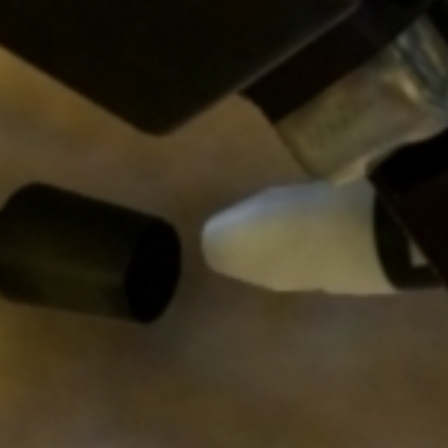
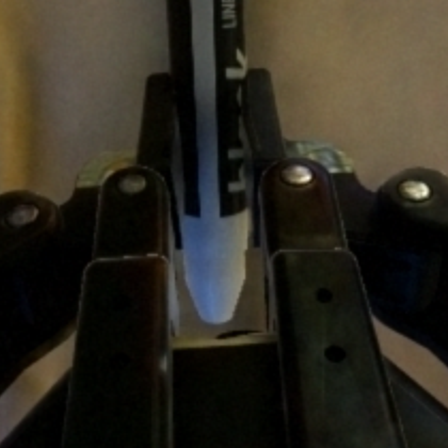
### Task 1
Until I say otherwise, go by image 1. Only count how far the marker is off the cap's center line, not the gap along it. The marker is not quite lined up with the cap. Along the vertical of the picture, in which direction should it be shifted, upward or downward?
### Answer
Downward
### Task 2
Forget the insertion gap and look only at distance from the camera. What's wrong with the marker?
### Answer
Too far from the camera.
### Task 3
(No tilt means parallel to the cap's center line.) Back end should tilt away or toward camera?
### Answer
away
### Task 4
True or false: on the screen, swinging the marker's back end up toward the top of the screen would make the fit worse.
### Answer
True
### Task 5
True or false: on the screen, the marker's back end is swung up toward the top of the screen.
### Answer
True
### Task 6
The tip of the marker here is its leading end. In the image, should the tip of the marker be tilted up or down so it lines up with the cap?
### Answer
up
